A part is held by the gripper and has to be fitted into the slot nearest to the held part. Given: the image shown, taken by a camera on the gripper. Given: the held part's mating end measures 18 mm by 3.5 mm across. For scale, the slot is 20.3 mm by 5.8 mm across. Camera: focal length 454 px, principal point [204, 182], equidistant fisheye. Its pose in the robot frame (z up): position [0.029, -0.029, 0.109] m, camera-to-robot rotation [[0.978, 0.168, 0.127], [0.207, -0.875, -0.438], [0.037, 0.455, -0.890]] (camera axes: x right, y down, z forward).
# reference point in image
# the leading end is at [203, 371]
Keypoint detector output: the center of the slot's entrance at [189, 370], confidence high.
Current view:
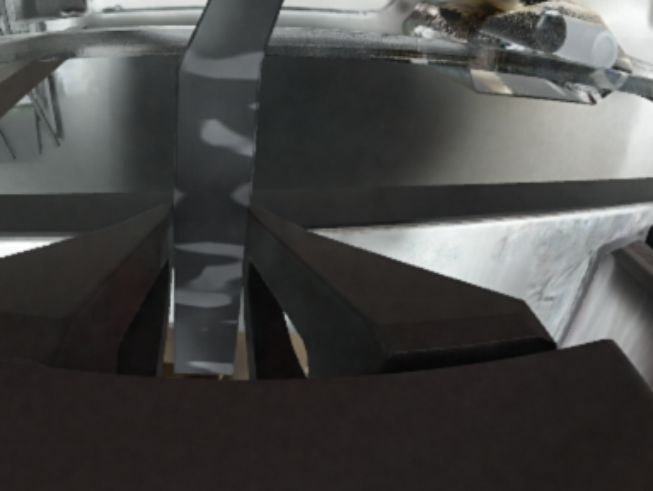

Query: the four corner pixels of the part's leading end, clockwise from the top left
[174, 365], [232, 367], [233, 376], [173, 373]
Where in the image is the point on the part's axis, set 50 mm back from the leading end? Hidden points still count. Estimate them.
[210, 236]
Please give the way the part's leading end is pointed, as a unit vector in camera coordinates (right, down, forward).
[-0.03, 0.89, 0.45]
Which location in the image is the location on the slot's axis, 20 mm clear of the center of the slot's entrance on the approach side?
[196, 326]
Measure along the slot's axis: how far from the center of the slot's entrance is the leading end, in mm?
1 mm
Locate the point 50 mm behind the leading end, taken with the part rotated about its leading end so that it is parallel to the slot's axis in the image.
[227, 237]
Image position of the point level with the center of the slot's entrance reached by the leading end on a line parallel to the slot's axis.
[203, 372]
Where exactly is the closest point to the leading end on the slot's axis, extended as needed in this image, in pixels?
[189, 369]
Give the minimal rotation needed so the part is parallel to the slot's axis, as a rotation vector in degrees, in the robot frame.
[0, 0, -5]
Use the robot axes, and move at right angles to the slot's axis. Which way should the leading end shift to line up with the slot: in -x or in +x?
-x
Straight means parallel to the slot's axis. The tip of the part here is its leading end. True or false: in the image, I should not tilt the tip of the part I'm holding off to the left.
False
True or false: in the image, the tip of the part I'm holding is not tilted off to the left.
True
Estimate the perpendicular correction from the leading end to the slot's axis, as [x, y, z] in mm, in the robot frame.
[-4.2, -0.4, -0.4]
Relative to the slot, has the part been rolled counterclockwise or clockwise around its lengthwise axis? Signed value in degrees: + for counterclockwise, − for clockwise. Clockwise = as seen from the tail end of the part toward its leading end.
-3
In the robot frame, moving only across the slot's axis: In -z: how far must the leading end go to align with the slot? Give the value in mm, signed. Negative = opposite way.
0
